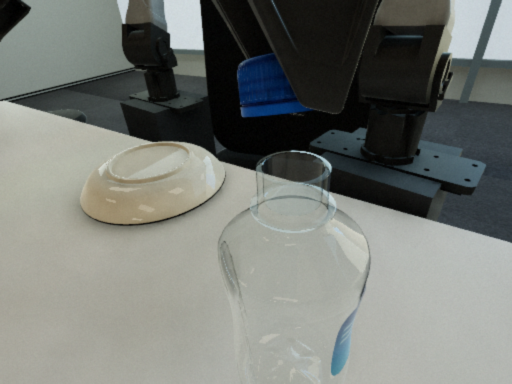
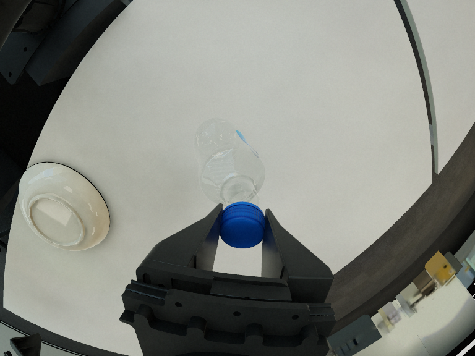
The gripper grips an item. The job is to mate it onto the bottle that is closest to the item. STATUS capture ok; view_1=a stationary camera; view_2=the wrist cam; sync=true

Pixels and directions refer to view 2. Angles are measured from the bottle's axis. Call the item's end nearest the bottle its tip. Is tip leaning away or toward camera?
away
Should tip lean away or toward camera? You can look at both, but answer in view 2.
toward
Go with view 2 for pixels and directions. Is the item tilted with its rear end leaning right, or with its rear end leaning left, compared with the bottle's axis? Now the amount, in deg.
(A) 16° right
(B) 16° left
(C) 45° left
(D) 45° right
B
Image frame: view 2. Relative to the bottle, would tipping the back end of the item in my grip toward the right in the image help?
Yes
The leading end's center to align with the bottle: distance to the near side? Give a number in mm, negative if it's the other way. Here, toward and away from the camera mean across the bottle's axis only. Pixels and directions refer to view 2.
-2.0
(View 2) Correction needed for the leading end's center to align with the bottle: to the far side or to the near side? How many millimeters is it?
far side, 2.0 mm
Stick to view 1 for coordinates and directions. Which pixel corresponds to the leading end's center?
[288, 111]
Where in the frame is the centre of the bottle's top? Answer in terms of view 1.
[293, 165]
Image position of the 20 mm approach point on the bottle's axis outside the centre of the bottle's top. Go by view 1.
[293, 110]
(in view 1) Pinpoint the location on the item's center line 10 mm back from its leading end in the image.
[286, 79]
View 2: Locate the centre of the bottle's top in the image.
[243, 203]
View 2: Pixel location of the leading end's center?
[242, 218]
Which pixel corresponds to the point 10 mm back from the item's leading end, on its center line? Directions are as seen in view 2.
[242, 228]
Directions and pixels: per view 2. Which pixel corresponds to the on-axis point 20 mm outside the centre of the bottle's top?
[250, 219]
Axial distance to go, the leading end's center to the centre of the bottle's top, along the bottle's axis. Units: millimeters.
18.0 mm
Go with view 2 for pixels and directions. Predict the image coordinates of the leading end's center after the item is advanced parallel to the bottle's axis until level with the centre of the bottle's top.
[237, 203]
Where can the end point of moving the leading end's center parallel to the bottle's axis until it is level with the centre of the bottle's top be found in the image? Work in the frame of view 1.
[288, 159]
